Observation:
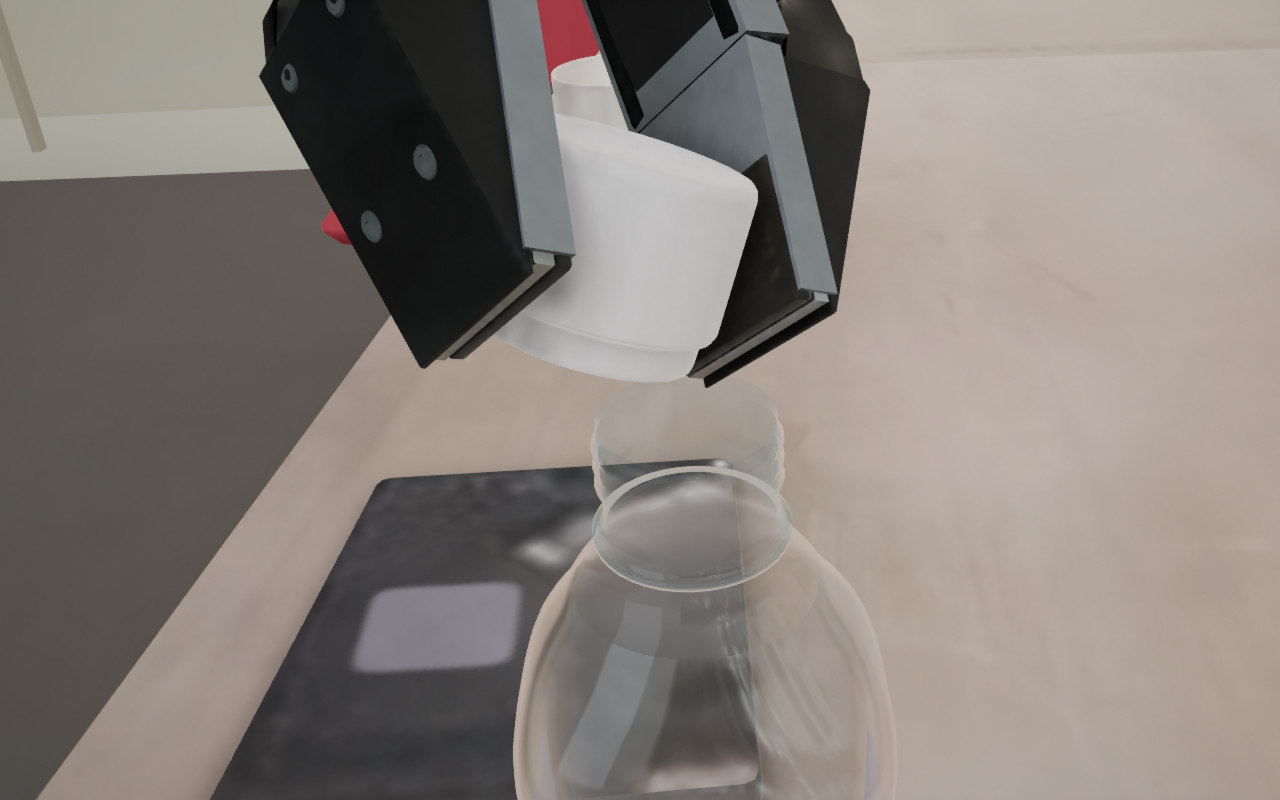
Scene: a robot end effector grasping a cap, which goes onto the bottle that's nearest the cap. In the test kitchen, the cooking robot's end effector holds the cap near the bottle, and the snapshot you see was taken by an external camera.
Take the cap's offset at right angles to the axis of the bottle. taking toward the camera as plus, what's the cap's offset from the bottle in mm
+5.5 mm
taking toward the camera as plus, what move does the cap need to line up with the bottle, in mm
-5.5 mm
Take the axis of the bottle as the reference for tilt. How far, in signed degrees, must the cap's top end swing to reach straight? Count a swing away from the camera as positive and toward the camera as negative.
-10°
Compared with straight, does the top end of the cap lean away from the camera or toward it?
away
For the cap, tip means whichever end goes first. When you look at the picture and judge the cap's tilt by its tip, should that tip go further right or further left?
The tip should go further right.
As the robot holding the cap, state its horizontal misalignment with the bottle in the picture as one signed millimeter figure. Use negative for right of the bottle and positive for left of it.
+12.8 mm
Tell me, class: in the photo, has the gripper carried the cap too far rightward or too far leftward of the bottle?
It has carried it too far leftward.
